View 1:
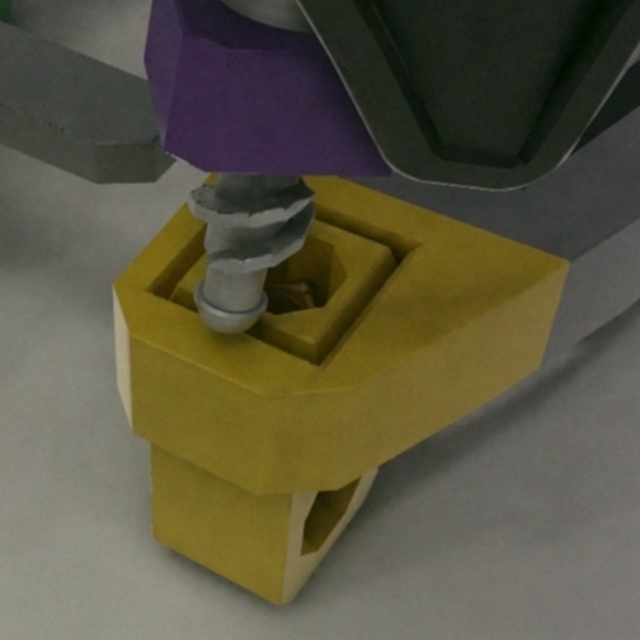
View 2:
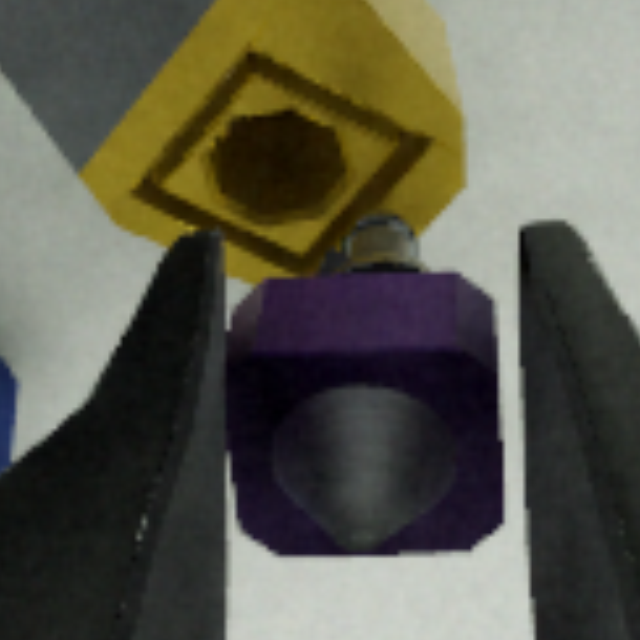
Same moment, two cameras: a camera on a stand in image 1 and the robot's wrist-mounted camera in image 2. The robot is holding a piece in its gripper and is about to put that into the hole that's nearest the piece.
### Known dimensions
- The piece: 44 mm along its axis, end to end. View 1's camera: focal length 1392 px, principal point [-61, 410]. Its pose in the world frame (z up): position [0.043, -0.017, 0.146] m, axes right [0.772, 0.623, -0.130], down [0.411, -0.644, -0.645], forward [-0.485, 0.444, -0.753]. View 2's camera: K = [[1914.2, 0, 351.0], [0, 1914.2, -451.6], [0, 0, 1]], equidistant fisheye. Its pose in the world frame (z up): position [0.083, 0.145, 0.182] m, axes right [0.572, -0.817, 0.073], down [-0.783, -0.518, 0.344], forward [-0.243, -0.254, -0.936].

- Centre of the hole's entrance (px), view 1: [283, 265]
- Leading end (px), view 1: [225, 318]
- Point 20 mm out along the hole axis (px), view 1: [295, 107]
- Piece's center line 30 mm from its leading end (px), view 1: [289, 37]
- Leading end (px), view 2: [380, 232]
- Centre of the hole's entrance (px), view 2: [278, 169]
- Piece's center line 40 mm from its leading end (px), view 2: [360, 505]
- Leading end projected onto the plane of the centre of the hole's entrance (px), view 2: [378, 217]
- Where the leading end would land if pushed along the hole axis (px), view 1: [225, 333]

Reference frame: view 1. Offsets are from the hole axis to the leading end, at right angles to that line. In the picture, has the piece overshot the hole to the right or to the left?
It has overshot to the left.

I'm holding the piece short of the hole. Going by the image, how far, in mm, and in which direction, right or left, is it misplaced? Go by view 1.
5 mm, left

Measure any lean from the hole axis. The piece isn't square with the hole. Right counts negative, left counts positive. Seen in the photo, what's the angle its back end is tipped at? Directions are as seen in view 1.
-8°

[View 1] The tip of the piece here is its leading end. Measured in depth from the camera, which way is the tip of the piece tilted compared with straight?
Toward the camera

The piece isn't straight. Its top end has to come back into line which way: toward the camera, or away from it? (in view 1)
toward

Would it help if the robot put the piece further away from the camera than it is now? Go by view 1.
Yes

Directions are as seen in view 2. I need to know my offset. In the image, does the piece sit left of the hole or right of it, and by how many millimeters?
Right of it, 9 mm
